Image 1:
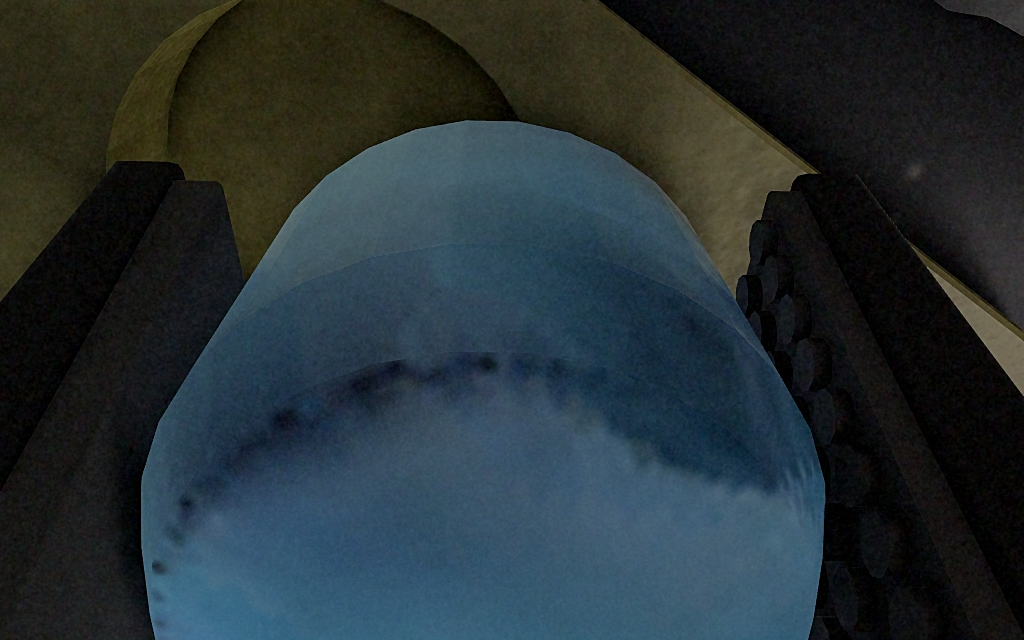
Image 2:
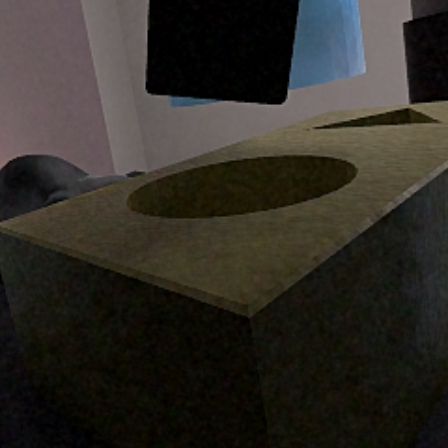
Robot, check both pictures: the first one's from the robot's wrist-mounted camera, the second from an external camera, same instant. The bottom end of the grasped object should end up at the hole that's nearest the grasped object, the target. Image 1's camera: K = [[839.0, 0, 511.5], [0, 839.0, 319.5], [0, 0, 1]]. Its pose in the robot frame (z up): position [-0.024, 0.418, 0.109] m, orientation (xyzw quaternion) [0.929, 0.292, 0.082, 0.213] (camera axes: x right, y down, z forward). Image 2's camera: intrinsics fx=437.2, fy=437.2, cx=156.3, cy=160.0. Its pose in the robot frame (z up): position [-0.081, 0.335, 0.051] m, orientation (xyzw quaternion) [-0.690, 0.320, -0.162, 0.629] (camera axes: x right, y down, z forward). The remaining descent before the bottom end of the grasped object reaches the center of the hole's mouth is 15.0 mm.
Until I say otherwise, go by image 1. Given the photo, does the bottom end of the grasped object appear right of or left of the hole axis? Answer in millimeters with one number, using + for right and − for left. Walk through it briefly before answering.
Leading end at (489, 354), hole at (327, 218)
Gap along the axis ≈ 15.0 mm
Pushed straight in, it lands at (488, 281)
Its miss has a component of 171.1 px right
Scale that way ≈ 10.45 px/mm
Offset = 171.1 / 10.45 = 16.4 mm
Answer: 16.4
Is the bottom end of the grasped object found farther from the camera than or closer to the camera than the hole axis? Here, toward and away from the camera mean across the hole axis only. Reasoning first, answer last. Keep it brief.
Image 1: leading end at (489, 354), hole at (327, 218)
Image 2: leading end at (262, 89), hole at (235, 180)
Let g be the gap along the axis, d the offset away from image 1's camera, and s the offset to the right in image 1
s ≈ 16.4 mm
In image 1 it looks 4.0 mm out along the axis: 0.38 g + 0.89 d - 0.25 s = 4.0
In image 2 it looks 17.9 mm out along the axis: 0.97 g - 0.08 d + 0.21 s = 17.9
Solving: g = 15.1 mm, d = 2.6 mm
Answer: Farther
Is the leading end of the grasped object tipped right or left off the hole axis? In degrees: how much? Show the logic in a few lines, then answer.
Leading end at (489, 354)
20 mm back along its center line: (486, 510)
If it were straight, that would be at (489, 511)
The difference has a component of 3.4 px left
At about 16.13 px/mm, that's 3.4 / 16.13 = 0.2 mm
Its rear end leans asin(0.2 / 20) = 1° that way, so its leading end points right
Answer: 1 degree right
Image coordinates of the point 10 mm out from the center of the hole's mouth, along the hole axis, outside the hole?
(307, 258)
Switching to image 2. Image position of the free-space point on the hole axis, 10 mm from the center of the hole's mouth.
(227, 126)
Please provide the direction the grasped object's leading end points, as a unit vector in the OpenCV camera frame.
[0.19, 0.97, 0.16]
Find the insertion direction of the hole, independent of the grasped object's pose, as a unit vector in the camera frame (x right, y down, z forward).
[0.18, 0.97, 0.16]
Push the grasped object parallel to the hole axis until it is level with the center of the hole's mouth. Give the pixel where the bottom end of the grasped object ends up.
(272, 159)
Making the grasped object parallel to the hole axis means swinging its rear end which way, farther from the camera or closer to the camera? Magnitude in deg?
1 degree farther
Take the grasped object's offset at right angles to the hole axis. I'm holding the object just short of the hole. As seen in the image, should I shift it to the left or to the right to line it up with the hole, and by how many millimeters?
To the left, 7.5 mm
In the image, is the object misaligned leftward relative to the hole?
No
